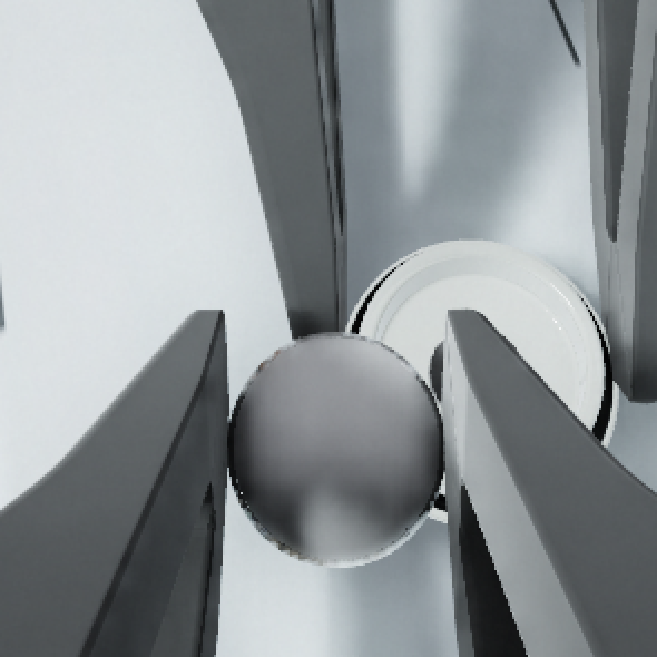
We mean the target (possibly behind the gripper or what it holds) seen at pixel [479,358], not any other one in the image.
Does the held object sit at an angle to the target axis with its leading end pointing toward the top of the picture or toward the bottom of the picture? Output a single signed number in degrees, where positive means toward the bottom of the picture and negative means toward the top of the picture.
-6
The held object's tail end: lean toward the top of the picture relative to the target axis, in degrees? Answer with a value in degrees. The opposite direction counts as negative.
-6
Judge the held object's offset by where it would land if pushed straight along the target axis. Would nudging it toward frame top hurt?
No
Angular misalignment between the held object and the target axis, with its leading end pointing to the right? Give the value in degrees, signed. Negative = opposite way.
-3
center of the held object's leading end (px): (336, 447)
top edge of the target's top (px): (470, 237)
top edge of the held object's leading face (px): (334, 336)
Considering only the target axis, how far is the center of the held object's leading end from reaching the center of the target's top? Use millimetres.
Can't tell exactly when looking along the axis: roughly 1 to 15 mm. A side view would settle it.
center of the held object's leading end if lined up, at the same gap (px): (483, 338)
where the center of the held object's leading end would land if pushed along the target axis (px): (339, 462)
